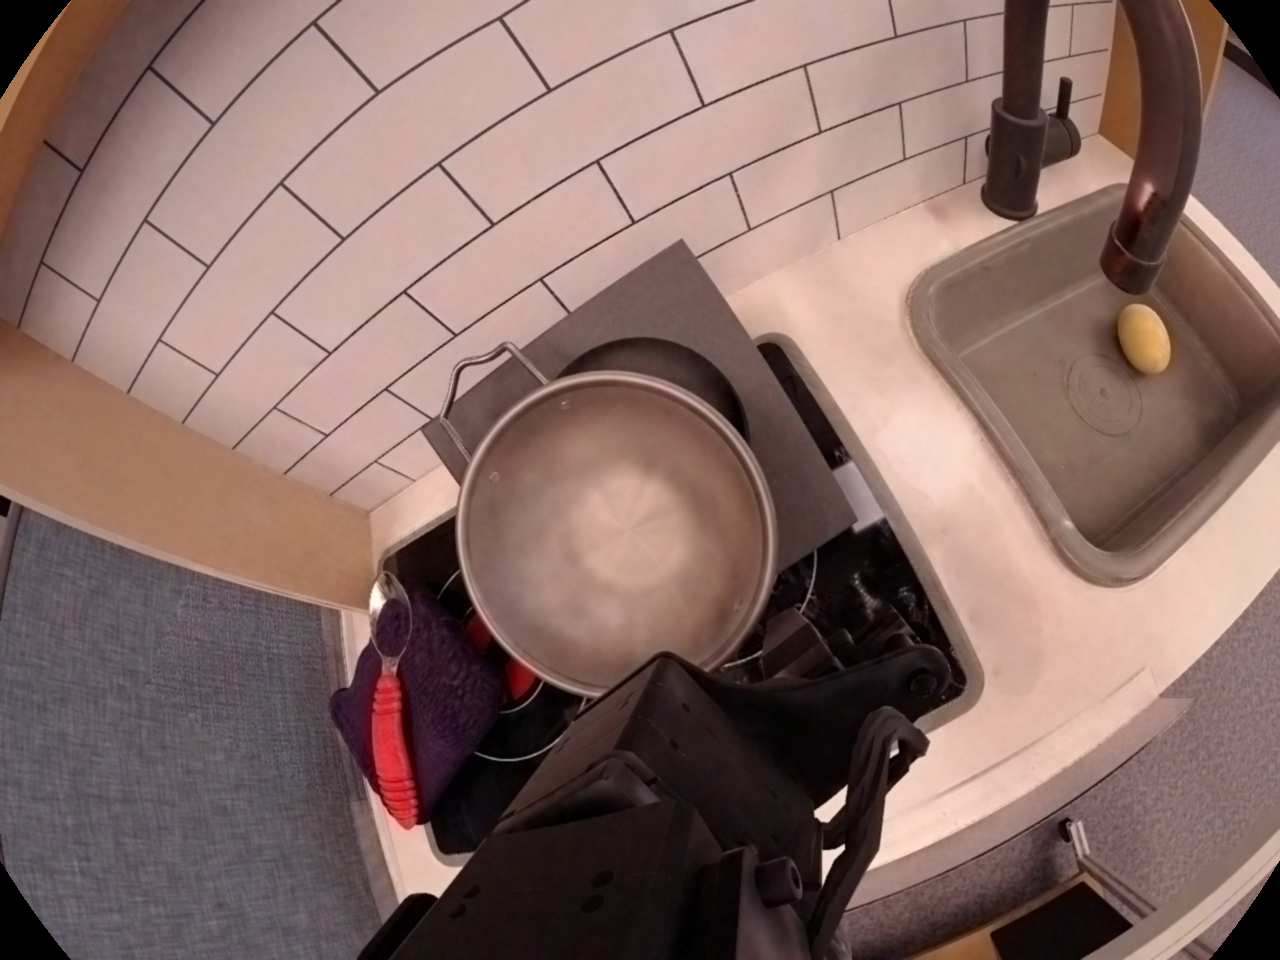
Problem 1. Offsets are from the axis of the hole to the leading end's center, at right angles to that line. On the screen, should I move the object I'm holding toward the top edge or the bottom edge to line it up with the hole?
top
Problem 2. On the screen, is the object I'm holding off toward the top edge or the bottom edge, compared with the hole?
bottom
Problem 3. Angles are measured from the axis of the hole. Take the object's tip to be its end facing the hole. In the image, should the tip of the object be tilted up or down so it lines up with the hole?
up
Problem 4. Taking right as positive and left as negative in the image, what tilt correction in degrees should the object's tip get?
-11°
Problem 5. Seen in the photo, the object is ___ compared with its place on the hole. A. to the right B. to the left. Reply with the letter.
B
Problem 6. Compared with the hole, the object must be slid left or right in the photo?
Right
